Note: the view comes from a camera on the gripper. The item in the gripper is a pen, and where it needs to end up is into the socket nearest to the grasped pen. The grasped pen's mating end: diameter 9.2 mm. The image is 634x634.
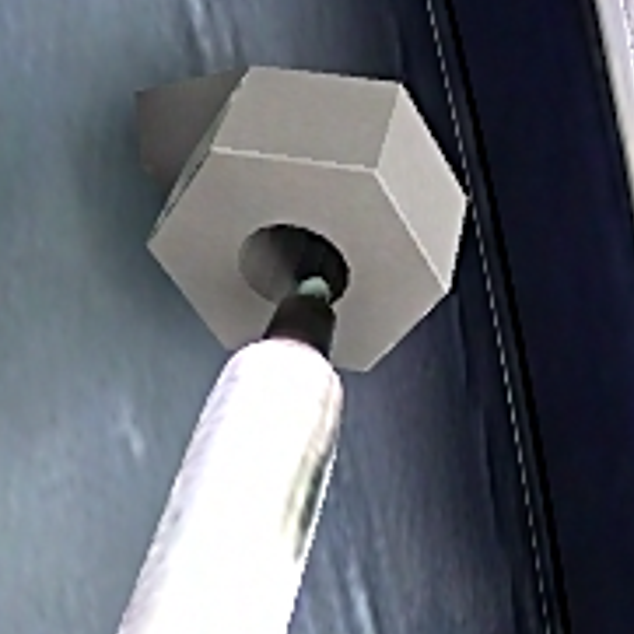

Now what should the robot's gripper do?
Move the pen 3.6 mm to the left. Then guide it straight in.
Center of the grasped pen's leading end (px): (317, 282)
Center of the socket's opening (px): (293, 268)
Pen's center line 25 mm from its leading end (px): (272, 422)
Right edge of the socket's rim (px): (347, 287)
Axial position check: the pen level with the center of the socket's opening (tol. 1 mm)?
Yes
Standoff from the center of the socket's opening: 0.1 mm
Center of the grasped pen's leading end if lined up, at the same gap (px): (292, 269)
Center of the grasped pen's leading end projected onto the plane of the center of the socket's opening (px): (317, 281)
